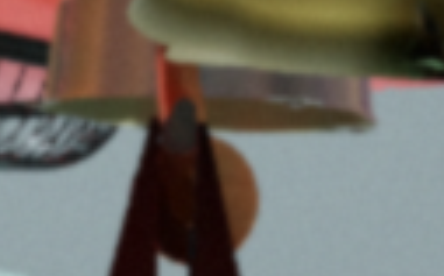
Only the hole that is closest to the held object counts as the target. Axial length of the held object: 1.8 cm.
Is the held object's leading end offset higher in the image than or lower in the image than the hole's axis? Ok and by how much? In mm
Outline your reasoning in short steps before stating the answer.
Leading end at (179, 135), hole at (195, 198)
Gap along the axis ≈ 0.7 mm
Pushed straight in, it lands at (179, 136)
Its miss has a component of 62.3 px toward the top of the picture
Scale that way ≈ 6.75 px/mm
Offset = 62.3 / 6.75 = 9.2 mm
=> 9.2 mm higher

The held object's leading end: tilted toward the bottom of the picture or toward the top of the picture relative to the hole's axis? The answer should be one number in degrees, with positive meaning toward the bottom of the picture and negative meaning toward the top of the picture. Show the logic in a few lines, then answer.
Leading end at (179, 135)
10 mm back along its center line: (182, 122)
If it were straight, that would be at (184, 131)
The difference has a component of 8.7 px toward the top of the picture
At about 7.16 px/mm, that's 8.7 / 7.16 = 1.2 mm
Its rear end leans asin(1.2 / 10) = 7° that way, so its leading end points toward the bottom of the picture
=> 7

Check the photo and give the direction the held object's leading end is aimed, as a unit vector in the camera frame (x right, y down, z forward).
[-0.03, 0.40, 0.92]

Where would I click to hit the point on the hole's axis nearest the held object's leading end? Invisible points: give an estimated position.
(196, 198)
